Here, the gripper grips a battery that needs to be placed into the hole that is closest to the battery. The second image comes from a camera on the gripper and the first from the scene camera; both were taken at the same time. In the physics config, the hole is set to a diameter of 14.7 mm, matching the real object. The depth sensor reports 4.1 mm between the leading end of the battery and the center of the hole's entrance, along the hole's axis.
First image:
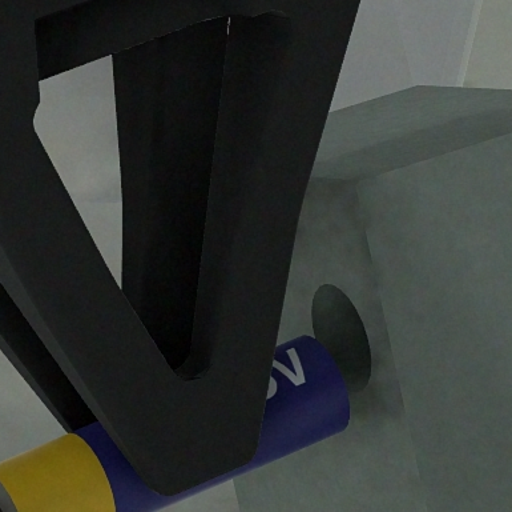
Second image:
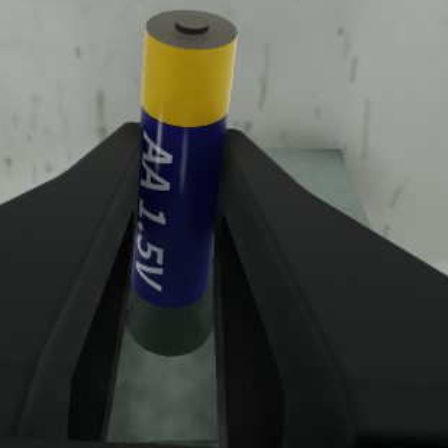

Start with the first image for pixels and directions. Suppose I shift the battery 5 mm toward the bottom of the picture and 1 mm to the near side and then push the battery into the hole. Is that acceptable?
No. That move goes the wrong way. Tilt the battery's rear end 4 degrees toward the top of the picture, pivoting on its leading end. Shift the battery 5 mm toward the top of the picture and 1 mm to the near side. Then slide it straight in.
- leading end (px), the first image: (323, 383)
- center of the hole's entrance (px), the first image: (341, 338)
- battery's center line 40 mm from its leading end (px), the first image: (58, 495)
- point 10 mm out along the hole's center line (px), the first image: (275, 360)
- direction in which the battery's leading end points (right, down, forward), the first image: [0.84, -0.33, 0.42]
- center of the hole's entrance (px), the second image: (170, 318)
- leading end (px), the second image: (169, 279)
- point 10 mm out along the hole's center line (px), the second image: (174, 276)
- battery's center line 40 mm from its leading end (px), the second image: (187, 78)
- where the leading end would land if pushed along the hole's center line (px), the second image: (168, 295)
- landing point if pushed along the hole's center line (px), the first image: (349, 374)
